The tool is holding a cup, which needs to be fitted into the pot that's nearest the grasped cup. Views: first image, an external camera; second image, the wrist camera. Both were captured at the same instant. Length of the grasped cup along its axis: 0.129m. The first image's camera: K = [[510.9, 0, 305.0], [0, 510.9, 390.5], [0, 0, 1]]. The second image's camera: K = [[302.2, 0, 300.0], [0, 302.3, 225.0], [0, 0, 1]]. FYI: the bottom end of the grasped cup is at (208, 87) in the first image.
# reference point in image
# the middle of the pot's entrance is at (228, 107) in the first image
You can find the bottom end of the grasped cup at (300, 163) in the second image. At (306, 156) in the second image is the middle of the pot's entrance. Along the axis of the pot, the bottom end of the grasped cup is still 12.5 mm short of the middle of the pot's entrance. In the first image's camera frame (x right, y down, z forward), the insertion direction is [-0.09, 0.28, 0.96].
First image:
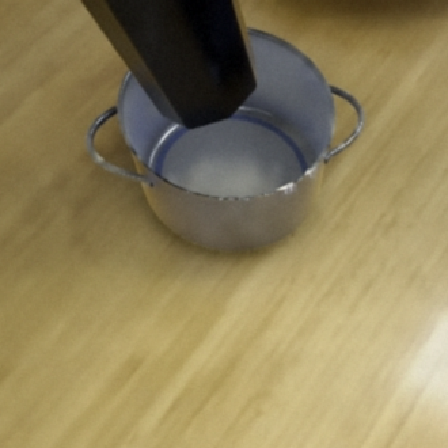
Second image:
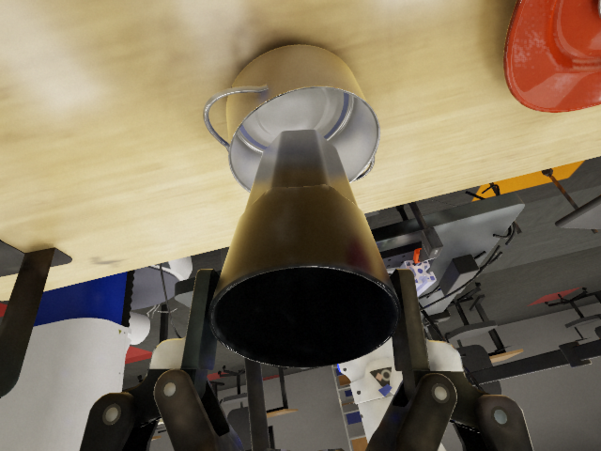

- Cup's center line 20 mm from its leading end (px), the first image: (191, 51)
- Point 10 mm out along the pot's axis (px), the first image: (227, 91)
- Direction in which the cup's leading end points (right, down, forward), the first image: [0.24, 0.32, 0.92]
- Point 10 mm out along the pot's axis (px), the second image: (308, 166)
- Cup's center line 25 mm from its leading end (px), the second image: (300, 183)
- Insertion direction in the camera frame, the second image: [-0.20, -0.83, 0.52]
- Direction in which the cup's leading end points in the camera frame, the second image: [-0.02, -0.66, 0.75]
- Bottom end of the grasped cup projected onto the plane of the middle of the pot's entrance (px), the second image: (296, 151)
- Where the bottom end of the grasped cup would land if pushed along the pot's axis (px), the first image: (210, 107)
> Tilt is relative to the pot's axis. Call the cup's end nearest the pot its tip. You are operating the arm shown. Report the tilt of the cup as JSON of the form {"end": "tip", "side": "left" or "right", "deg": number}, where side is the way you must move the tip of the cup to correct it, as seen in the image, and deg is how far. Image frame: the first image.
{"end": "tip", "side": "left", "deg": 19}
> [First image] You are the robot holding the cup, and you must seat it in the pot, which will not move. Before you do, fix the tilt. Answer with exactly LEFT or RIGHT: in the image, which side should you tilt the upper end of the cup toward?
RIGHT
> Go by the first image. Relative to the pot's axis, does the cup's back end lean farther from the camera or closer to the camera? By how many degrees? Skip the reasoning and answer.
5° farther
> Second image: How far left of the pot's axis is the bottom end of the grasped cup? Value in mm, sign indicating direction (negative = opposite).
5.6
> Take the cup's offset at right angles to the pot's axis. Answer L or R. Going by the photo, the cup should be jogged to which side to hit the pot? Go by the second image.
R
